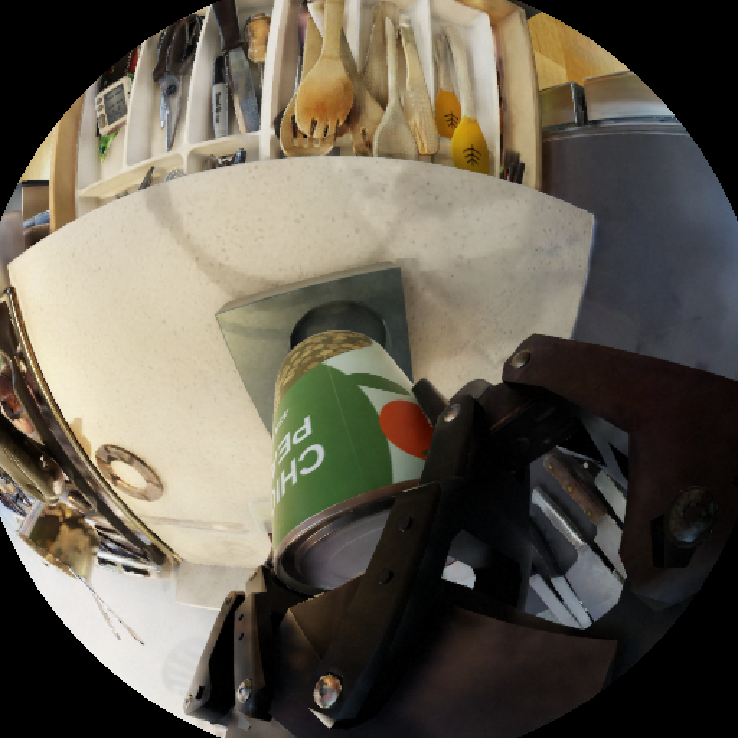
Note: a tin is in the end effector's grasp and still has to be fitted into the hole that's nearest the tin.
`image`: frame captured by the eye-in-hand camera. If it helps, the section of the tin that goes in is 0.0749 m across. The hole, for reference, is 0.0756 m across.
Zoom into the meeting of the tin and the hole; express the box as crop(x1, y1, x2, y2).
crop(120, 210, 490, 580)
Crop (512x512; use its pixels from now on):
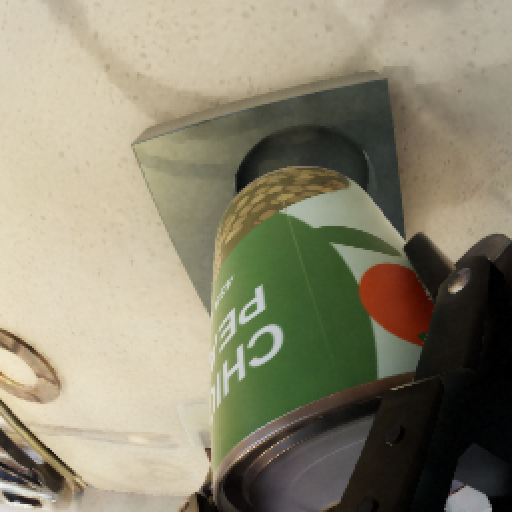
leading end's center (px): (300, 245)
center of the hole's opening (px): (305, 195)
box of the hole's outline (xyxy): [233, 124, 375, 255]
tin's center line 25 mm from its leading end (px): (310, 277)
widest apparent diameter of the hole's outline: 143 px
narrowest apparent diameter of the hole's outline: 129 px
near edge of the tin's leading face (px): (284, 167)
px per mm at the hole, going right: 1.9
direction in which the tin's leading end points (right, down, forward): [-0.26, -0.43, 0.86]
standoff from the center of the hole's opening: 36.6 mm
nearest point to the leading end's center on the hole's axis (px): (313, 231)
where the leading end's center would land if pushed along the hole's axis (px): (294, 207)

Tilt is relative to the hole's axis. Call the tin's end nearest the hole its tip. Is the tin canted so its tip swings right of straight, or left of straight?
Left

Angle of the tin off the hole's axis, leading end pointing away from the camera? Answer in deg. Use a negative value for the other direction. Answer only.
+3

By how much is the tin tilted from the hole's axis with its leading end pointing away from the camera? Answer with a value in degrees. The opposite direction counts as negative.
+3

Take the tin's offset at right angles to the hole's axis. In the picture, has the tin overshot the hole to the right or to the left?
It has overshot to the left.

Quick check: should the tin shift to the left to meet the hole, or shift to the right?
It should shift to the right.

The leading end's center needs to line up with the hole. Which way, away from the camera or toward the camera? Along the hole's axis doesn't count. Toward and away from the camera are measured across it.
toward
